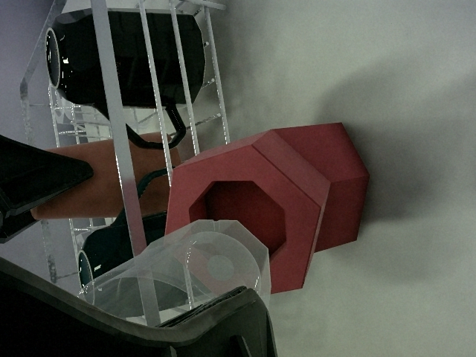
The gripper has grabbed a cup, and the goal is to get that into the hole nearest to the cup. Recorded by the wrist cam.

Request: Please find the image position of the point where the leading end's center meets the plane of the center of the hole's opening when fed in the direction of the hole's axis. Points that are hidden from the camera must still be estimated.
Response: [241, 238]

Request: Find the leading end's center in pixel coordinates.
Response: [222, 265]

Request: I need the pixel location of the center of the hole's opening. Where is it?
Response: [236, 228]

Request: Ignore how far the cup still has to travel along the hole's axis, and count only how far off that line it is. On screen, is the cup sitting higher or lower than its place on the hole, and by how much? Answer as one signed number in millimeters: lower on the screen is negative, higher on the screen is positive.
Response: -5.2 mm

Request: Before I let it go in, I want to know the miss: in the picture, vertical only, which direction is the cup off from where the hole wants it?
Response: Down

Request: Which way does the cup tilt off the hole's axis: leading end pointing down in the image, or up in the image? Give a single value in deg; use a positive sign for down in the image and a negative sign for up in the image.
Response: 0

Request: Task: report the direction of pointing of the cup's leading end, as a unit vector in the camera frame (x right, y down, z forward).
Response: [0.28, -0.26, 0.92]

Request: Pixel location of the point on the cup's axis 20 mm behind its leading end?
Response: [207, 286]

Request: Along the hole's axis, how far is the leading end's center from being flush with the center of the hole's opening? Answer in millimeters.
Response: 31.7 mm

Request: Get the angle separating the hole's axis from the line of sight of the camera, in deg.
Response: 28

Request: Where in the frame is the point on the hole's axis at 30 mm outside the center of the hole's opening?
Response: [217, 252]

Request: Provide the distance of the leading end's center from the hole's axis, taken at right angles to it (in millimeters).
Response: 5.9
